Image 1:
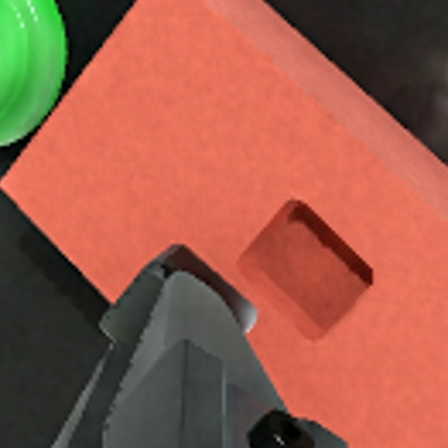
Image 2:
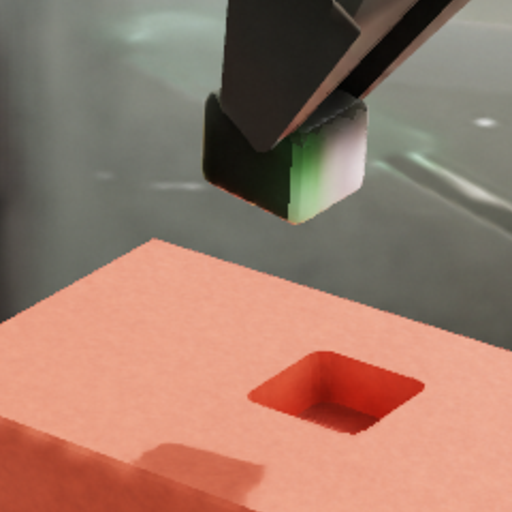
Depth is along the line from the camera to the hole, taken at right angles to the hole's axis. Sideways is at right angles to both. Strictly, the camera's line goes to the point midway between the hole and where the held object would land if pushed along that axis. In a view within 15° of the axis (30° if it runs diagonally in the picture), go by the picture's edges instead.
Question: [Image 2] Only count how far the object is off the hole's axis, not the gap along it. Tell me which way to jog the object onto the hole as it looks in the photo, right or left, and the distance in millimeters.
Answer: Right, 4 millimeters
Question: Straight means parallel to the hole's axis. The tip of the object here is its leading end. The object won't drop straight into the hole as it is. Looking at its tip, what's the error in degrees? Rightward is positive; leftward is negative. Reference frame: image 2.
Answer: -6°
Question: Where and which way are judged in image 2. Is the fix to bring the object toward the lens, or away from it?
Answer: Away from the lens, 1 mm.
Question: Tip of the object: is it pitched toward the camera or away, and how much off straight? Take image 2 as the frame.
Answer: Away, 7°
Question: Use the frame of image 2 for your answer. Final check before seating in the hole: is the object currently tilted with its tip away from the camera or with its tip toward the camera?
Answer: It is tilted with its tip 7° away from the camera.
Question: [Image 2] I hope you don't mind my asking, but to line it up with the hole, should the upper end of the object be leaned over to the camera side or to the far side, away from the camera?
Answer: Far side
